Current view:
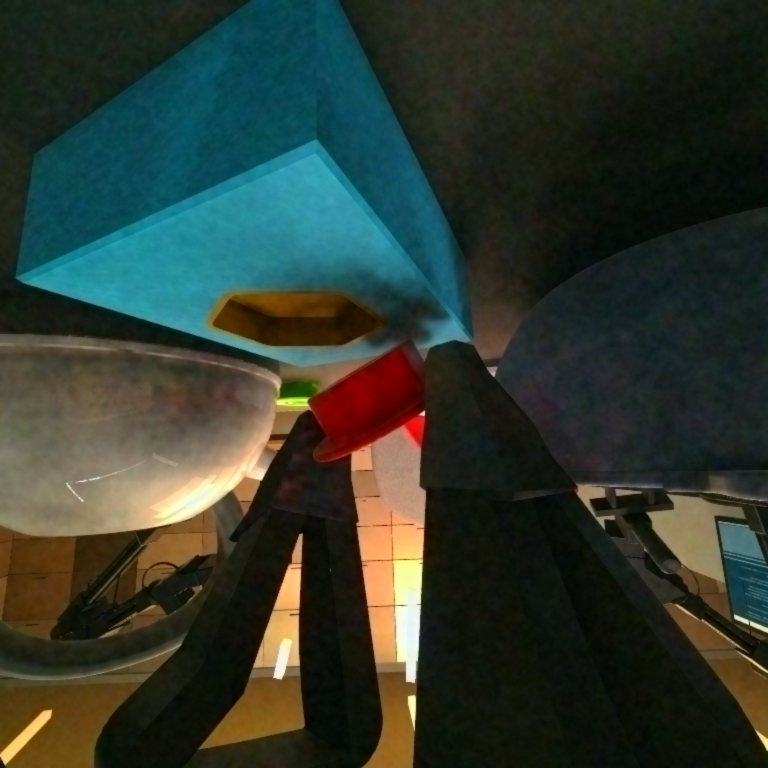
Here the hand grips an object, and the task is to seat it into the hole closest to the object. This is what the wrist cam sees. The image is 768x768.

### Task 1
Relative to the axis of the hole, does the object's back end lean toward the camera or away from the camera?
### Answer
away

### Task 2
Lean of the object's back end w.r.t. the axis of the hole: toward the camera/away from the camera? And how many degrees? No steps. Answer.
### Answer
away, 12°

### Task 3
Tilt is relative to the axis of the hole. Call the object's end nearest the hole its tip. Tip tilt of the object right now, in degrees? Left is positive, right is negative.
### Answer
+31°

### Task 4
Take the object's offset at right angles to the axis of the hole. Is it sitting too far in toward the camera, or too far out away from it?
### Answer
Too far out away from it

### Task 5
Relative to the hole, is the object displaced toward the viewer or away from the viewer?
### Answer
Away from the viewer

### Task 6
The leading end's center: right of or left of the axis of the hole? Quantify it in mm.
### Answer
right, 12.6 mm
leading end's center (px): (359, 368)
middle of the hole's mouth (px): (298, 325)
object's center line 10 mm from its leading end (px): (382, 406)
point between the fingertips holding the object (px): (383, 378)
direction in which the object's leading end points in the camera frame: [-0.51, -0.86, -0.09]
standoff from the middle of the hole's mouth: 7.7 mm
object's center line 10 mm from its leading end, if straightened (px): (360, 413)
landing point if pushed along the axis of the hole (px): (358, 335)
